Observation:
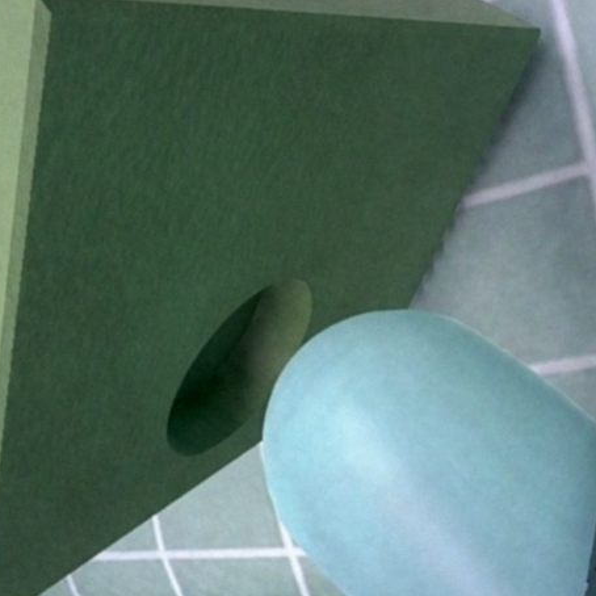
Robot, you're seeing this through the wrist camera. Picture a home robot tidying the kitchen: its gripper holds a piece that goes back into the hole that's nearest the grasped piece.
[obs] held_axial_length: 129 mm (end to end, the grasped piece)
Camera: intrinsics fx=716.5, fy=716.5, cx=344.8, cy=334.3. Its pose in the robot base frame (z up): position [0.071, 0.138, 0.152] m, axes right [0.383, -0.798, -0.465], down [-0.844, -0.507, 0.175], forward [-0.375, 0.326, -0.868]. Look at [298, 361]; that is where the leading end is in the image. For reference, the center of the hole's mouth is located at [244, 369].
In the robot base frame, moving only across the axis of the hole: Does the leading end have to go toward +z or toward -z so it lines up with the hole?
-z
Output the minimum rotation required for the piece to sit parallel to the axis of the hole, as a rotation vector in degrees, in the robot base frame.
[3, 0, 2]
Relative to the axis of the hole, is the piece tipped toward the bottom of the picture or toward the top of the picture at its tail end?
down
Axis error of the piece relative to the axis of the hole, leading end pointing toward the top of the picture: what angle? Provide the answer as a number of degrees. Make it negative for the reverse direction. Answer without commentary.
4
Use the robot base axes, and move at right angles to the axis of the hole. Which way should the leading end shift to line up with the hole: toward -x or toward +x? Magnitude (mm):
-x, 14.2 mm
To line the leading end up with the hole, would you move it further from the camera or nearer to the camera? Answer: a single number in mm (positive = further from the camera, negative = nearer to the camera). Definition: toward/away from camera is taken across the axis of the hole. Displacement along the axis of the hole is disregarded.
19.1
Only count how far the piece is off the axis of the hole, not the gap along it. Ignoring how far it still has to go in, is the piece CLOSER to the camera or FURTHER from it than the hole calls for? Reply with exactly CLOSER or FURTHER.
CLOSER
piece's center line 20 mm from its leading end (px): [424, 469]
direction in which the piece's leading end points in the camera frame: [-0.73, -0.59, 0.33]
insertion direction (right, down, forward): [-0.78, -0.55, 0.31]
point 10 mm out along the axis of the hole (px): [294, 407]
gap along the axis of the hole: 13.0 mm
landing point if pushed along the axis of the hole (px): [221, 304]
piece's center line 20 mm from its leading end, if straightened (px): [432, 460]
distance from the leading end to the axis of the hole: 19.8 mm
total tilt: 4°
